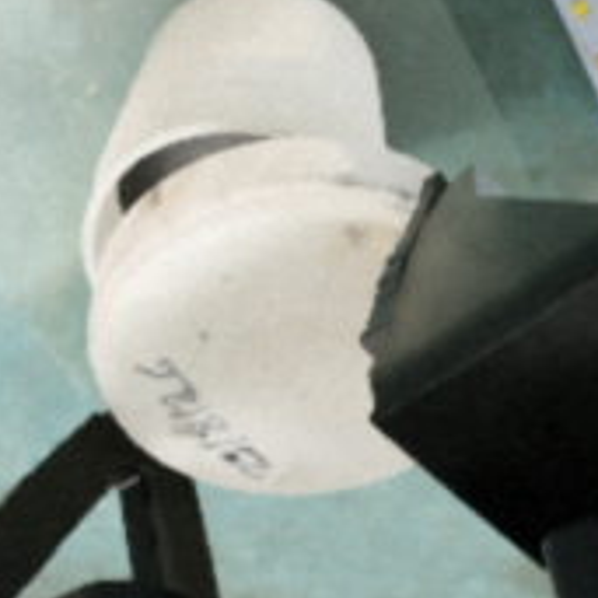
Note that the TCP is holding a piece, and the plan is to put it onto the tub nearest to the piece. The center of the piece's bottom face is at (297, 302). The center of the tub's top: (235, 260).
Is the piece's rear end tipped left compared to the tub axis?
no

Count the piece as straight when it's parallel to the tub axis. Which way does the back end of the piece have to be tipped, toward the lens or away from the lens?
Toward the lens

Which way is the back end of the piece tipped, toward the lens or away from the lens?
Away from the lens

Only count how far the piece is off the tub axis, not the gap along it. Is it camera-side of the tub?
Yes.

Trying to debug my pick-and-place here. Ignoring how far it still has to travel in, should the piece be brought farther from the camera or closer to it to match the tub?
Farther
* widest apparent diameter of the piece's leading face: 401 px
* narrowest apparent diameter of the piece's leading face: 294 px
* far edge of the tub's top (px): (227, 376)
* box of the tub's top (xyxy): [82, 121, 391, 376]
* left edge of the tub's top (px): (80, 244)
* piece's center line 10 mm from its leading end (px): (302, 348)
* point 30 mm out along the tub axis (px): (219, 378)
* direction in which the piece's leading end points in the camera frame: [-0.08, -0.51, 0.85]
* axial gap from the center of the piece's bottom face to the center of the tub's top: 15 mm
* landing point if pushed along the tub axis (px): (300, 247)
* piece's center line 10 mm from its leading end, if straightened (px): (296, 343)
